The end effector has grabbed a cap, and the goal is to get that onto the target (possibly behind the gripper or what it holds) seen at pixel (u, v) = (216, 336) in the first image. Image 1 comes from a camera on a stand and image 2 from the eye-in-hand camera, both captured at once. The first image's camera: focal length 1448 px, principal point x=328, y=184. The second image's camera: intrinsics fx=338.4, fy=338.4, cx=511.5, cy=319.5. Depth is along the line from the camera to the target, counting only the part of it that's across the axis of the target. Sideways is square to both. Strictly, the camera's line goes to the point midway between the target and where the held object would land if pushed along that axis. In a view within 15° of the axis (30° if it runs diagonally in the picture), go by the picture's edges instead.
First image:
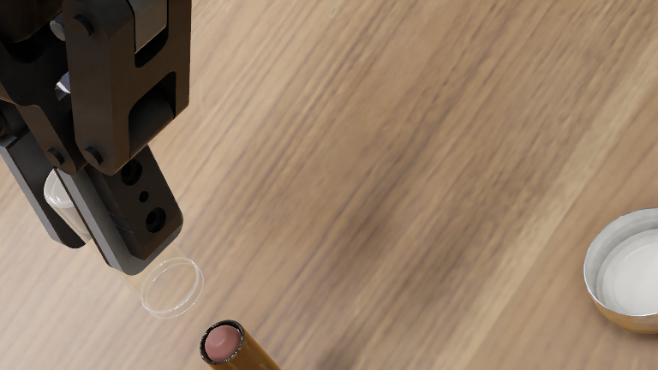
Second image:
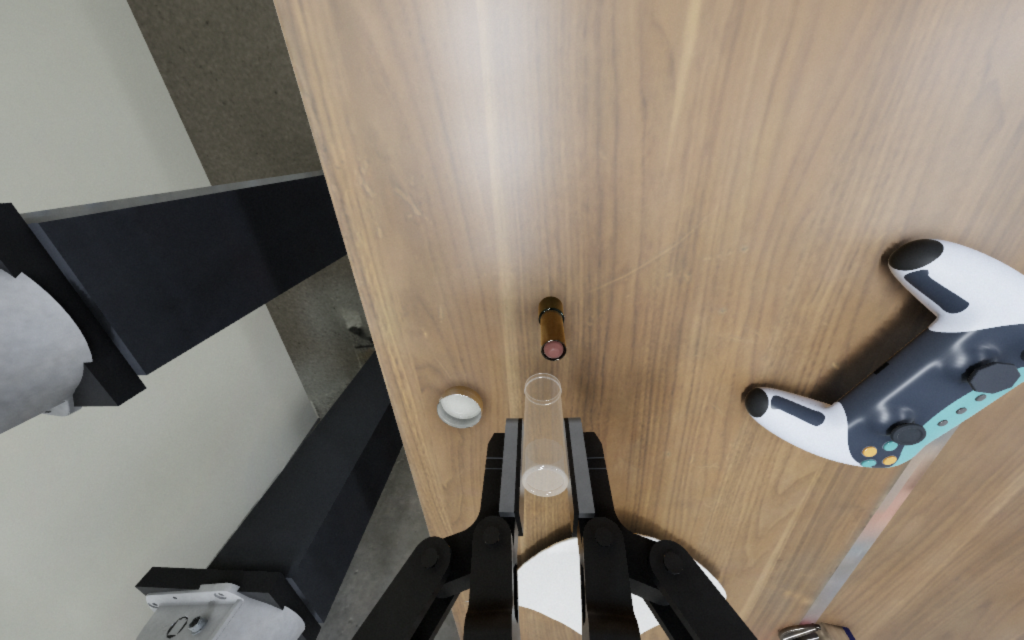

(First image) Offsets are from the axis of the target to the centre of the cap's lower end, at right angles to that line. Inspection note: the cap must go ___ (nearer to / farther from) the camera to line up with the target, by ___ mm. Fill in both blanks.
Farther from, 7 mm
